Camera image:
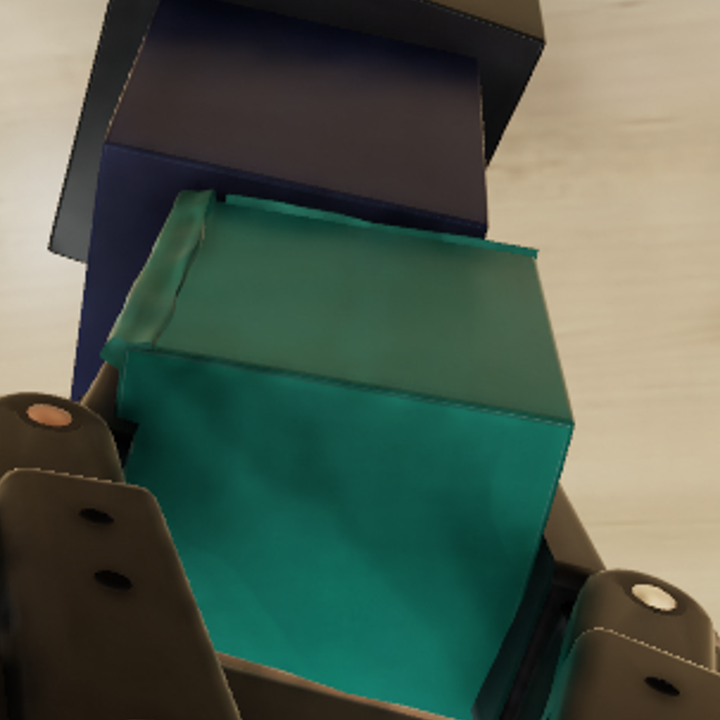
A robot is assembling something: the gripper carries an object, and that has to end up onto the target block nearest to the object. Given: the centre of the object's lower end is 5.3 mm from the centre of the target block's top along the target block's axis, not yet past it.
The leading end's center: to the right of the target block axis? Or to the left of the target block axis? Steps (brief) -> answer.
Leading end at (328, 374), target block at (260, 340)
Gap along the axis ≈ 5.3 mm
Pushed straight on, it lands at (330, 350)
Its miss has a component of 71.0 px to the right
Scale that way ≈ 7.38 px/mm
Offset = 71.0 / 7.38 = 9.6 mm
Answer: Right
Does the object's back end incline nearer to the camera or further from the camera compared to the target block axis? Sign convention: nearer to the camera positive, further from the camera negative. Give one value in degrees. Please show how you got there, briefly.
Leading end at (328, 374)
30 mm back along its center line: (315, 491)
If it were straight, that would be at (312, 533)
The difference has a component of 38.6 px nearer to the camera
At about 6.36 px/mm, that's 38.6 / 6.36 = 6.1 mm
Its back end leans asin(6.1 / 30) = 12° that way, so its leading end points further from the camera
Answer: 12
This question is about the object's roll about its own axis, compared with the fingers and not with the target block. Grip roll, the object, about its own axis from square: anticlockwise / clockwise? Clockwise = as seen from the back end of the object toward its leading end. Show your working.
Across its leading end, its midline runs from (160, 344) to (497, 404)
Square in the fingers, that would run from (163, 325) to (491, 422)
So it's rolled about 7° anticlockwise
Answer: Anticlockwise
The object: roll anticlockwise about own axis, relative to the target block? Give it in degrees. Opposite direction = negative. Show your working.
Across its leading end, its midline runs from (160, 344) to (497, 404)
Matched to the target block, that would run from (161, 335) to (495, 412)
So it's rolled about 3° anticlockwise
Answer: 3
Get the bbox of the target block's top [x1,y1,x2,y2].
[62, 140, 493, 506]
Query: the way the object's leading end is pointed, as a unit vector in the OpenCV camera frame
[0.09, -0.45, 0.89]
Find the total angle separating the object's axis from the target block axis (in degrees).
12°
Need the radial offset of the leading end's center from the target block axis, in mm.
9.6 mm
